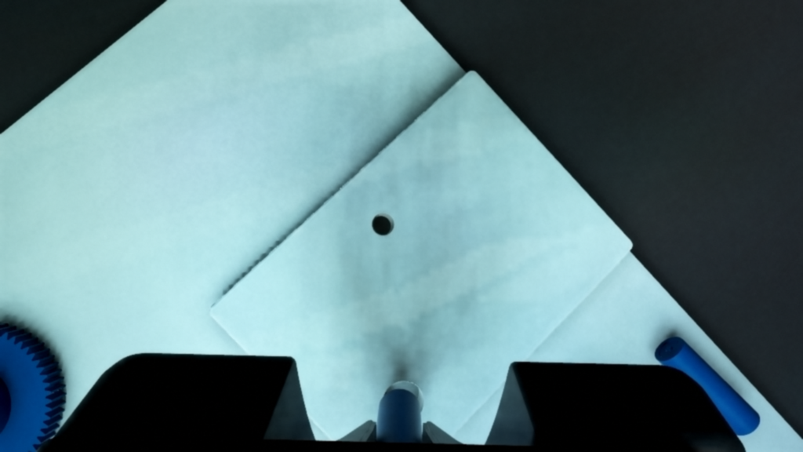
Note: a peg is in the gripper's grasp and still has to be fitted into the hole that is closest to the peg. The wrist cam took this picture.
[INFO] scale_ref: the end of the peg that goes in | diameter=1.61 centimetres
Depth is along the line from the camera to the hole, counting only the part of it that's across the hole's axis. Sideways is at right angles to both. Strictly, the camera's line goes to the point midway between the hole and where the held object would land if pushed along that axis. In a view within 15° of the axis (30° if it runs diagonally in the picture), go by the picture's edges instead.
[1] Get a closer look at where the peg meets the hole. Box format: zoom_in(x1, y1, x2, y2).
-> zoom_in(350, 342, 460, 452)
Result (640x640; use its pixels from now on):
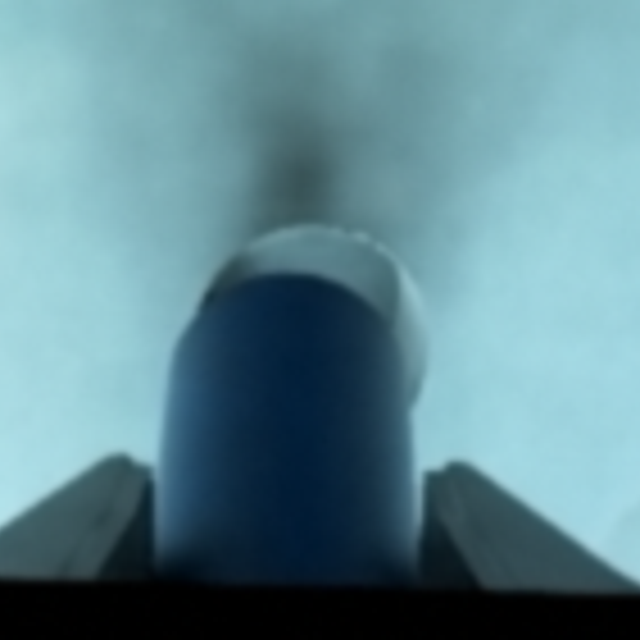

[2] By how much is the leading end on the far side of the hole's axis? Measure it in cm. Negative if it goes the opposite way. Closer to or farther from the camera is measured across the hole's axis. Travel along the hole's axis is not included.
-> -0.17

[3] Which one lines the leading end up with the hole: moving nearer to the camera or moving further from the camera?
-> further

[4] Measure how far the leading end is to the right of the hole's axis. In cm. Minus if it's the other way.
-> -0.23

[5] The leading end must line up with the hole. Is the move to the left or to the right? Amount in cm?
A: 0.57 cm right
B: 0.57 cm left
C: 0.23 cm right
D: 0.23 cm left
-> C

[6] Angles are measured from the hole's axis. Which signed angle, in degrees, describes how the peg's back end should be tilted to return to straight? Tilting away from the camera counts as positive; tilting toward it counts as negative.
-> -3°

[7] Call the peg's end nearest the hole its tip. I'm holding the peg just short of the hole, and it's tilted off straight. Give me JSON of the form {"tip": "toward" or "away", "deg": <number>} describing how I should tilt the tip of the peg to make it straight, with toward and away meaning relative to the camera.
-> {"tip": "away", "deg": 3}
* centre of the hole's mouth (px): (309, 348)
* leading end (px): (287, 389)
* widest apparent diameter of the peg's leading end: 242 px
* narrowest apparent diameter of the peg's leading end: 238 px
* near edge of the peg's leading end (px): (246, 276)
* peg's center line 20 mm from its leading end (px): (285, 530)
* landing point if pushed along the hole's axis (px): (270, 339)
